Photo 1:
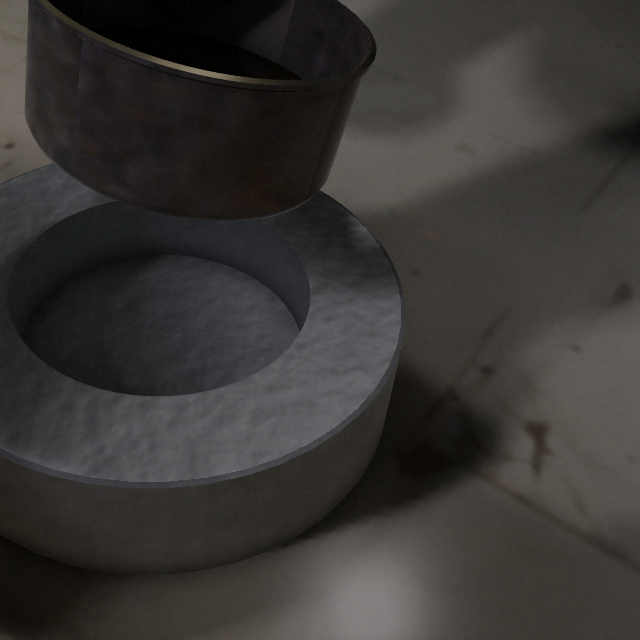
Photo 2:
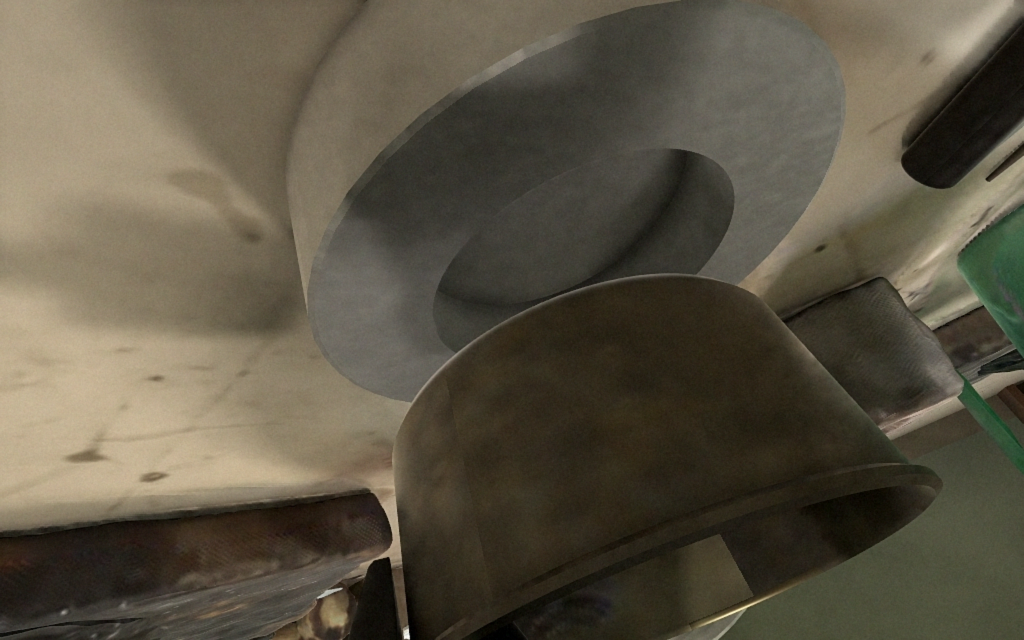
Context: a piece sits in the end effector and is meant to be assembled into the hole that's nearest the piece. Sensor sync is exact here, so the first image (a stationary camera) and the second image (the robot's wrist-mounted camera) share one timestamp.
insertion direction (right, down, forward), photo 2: [-0.34, -0.81, 0.49]
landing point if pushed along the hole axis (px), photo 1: (181, 244)
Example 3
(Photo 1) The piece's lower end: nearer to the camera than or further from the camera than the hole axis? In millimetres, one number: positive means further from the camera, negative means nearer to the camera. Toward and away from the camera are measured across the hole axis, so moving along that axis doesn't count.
17.6
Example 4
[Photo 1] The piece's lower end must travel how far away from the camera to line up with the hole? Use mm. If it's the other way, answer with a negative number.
-17.6
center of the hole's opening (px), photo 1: (162, 285)
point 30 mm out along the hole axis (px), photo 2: (638, 379)
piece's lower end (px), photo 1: (181, 142)
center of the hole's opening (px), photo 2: (586, 279)
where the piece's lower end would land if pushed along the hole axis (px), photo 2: (526, 280)
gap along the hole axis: 34.9 mm
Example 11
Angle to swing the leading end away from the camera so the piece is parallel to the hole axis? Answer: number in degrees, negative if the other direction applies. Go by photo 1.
5
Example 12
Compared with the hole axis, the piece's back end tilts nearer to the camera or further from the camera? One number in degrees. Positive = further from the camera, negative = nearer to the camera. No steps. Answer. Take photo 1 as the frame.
5
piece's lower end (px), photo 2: (585, 409)
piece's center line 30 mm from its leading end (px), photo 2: (648, 555)
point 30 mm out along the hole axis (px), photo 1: (161, 196)
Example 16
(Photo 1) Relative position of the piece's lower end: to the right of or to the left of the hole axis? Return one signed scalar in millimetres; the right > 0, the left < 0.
5.3
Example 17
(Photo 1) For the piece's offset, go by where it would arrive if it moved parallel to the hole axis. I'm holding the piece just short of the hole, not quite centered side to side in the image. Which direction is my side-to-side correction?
Leftward.
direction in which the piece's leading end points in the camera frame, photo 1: [-0.25, 0.77, 0.59]
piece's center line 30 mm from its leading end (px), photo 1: (201, 35)
